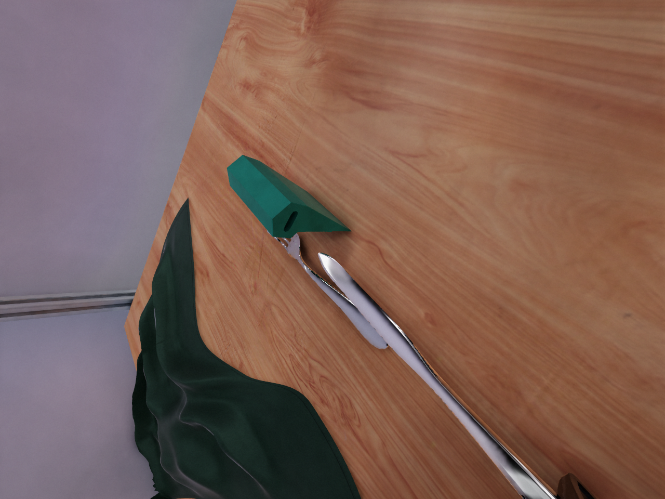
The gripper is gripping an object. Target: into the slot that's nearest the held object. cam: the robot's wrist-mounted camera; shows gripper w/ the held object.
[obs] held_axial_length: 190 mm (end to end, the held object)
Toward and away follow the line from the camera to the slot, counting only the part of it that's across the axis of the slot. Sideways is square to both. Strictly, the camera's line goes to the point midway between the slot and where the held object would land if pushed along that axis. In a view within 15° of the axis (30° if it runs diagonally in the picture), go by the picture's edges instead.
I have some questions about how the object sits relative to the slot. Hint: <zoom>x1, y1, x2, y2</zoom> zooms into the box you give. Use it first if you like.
<zoom>250, 170, 390, 310</zoom>
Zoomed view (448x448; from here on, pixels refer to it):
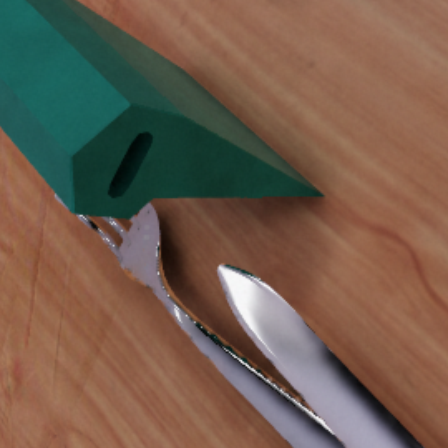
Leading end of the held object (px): [220, 267]
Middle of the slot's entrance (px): [130, 165]
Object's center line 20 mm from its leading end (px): [279, 333]
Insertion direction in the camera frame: [-0.61, -0.61, 0.51]
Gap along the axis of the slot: 14 mm
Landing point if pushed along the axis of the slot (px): [180, 225]
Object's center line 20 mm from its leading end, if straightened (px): [280, 332]

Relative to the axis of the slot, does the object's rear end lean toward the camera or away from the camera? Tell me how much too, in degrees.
0°

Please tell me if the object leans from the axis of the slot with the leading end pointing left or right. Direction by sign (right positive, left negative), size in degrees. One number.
1

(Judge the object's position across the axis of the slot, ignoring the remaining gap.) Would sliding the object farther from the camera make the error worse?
Yes

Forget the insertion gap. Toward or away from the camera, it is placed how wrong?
Too far away from the camera
